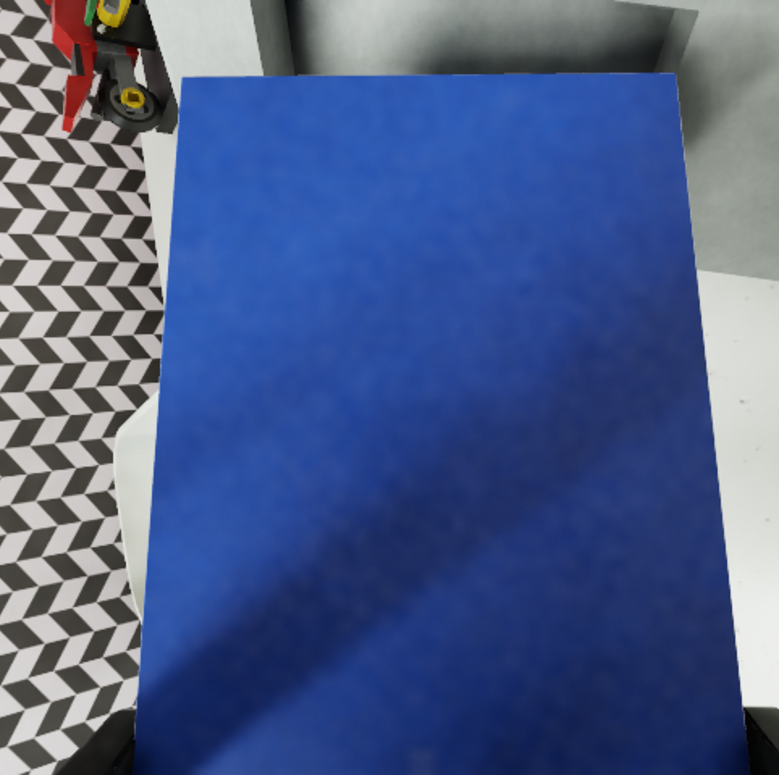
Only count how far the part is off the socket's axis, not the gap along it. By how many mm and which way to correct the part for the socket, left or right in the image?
3.3 mm right

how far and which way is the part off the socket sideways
3.3 mm left

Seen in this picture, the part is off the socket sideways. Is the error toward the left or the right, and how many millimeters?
Toward the left, 3.3 mm

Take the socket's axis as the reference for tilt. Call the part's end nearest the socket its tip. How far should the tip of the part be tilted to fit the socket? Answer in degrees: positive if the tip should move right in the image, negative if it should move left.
+12°

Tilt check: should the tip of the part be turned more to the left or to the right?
right

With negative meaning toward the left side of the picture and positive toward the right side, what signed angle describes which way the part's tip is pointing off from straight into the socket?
-12°

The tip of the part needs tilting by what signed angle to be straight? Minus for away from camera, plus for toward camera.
-18°

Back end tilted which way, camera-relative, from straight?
Away from the camera.
